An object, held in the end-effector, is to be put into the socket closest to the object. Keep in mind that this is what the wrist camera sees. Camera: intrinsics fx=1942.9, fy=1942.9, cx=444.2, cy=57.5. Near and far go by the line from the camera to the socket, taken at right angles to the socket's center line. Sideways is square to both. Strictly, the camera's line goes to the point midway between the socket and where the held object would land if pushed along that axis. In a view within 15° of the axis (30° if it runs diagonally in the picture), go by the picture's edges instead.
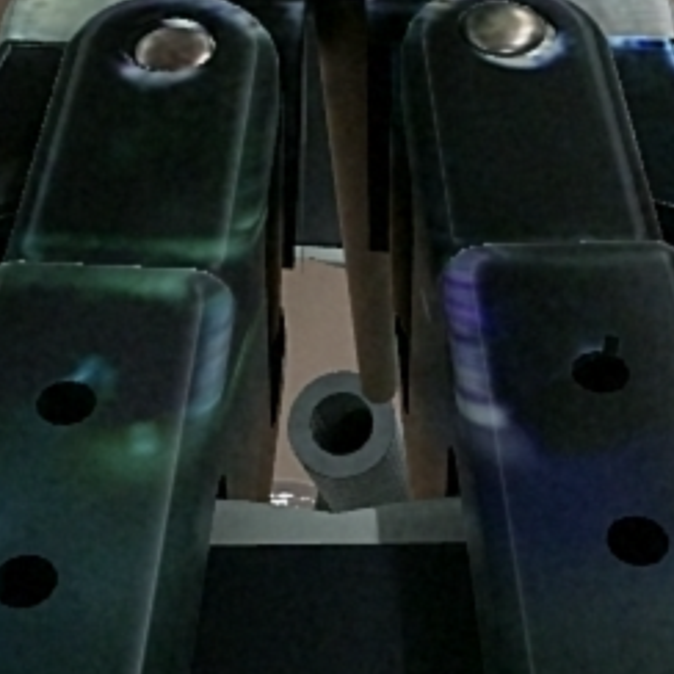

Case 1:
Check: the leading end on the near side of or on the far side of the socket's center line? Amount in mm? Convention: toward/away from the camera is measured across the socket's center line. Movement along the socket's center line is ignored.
5.7 mm to the near side

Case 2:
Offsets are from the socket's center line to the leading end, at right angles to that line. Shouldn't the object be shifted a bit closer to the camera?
No

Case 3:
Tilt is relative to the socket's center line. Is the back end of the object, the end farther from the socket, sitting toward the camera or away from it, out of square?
Toward the camera

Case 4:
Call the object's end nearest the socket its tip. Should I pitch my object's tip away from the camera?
No.

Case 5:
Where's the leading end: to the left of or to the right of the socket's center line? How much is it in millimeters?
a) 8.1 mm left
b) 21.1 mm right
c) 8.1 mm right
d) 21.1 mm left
c

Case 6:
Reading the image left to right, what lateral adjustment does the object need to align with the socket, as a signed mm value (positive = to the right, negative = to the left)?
-8.1 mm

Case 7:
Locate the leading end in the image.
(379, 385)

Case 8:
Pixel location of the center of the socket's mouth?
(341, 423)

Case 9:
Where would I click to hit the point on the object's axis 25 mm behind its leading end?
(377, 359)

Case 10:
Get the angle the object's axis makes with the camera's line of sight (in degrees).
8.7

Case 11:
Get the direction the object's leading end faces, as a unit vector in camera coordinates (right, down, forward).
[-0.02, 0.31, 0.95]

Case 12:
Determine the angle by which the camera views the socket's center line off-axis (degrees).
15.6

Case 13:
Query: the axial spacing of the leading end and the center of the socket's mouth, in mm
29.9

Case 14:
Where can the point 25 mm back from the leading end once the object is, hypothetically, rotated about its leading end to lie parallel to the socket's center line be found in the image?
(359, 341)
